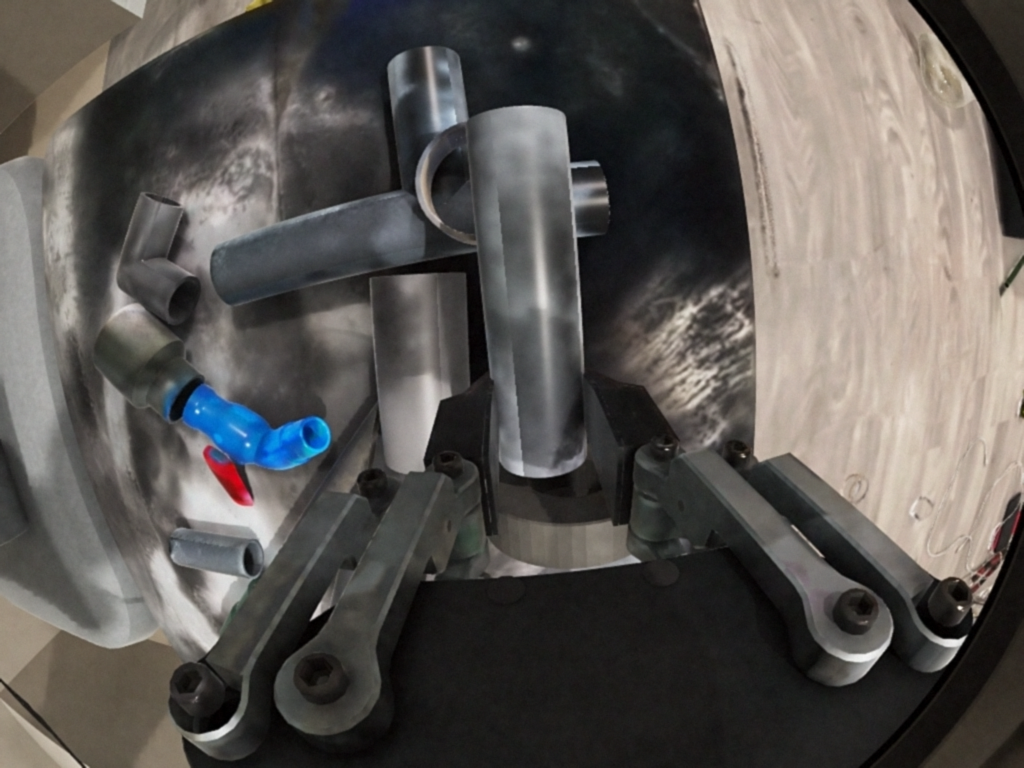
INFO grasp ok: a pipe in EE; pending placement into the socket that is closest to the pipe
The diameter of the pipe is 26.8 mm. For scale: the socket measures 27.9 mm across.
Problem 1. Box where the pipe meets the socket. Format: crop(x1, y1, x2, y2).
crop(430, 60, 920, 550)
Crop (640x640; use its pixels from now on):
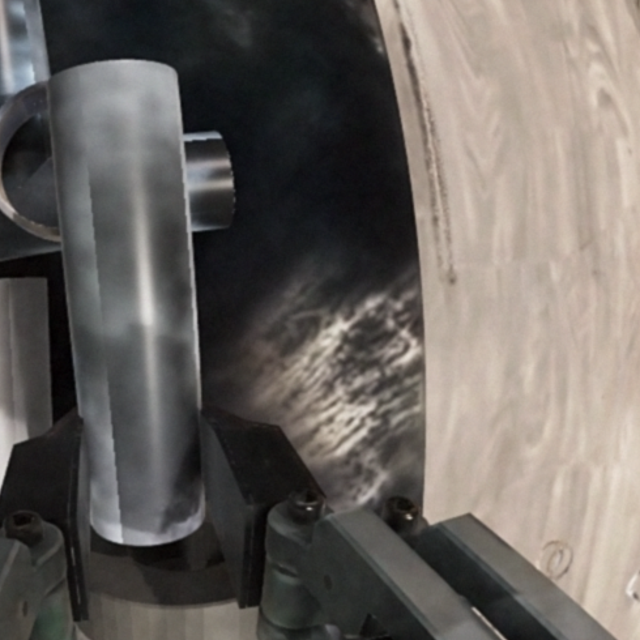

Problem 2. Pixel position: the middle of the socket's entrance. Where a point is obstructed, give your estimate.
[183, 543]

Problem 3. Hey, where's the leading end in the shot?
[147, 517]

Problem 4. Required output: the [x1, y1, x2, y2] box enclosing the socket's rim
[127, 521, 240, 570]

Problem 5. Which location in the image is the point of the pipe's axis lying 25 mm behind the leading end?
[140, 416]

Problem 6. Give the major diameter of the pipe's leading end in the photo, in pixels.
113 px

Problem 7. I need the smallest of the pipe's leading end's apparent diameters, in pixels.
53 px

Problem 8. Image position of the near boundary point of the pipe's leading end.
[147, 546]

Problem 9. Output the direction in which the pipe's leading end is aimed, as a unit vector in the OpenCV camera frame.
[0.09, 0.94, 0.32]

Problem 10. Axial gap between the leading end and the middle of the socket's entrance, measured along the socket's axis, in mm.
9 mm

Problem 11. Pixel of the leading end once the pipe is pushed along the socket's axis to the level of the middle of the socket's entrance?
[150, 550]

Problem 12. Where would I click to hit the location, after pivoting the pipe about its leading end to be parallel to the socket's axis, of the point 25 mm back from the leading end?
[140, 413]

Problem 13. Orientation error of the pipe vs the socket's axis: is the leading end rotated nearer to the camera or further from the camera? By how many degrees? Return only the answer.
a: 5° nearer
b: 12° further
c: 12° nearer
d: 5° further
d

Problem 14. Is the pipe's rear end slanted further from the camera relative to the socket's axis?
no

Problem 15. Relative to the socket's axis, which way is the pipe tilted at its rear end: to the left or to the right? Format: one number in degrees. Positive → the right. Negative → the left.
0

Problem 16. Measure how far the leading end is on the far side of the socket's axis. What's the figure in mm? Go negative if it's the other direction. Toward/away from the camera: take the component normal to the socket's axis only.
-3

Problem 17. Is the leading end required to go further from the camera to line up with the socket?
yes
